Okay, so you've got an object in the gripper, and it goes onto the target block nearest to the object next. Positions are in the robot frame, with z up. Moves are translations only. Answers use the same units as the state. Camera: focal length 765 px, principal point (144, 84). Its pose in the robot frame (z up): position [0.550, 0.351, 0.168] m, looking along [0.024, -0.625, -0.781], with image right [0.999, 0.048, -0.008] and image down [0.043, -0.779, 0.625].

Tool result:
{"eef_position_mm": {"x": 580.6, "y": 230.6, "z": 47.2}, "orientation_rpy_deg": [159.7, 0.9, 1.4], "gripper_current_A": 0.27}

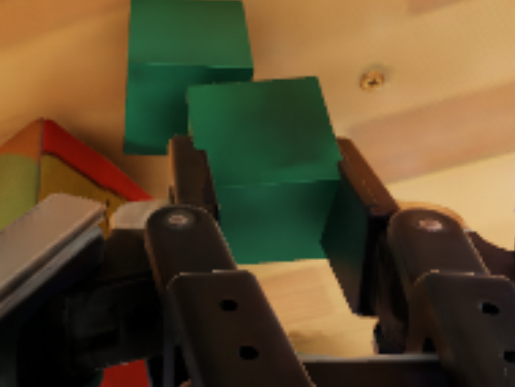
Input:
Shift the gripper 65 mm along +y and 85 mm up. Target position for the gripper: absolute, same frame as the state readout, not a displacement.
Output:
{"x": 580.6, "y": 295.6, "z": 132.2}

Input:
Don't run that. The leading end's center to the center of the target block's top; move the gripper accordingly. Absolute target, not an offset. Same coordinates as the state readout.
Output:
{"x": 565.5, "y": 229.9, "z": 44.0}
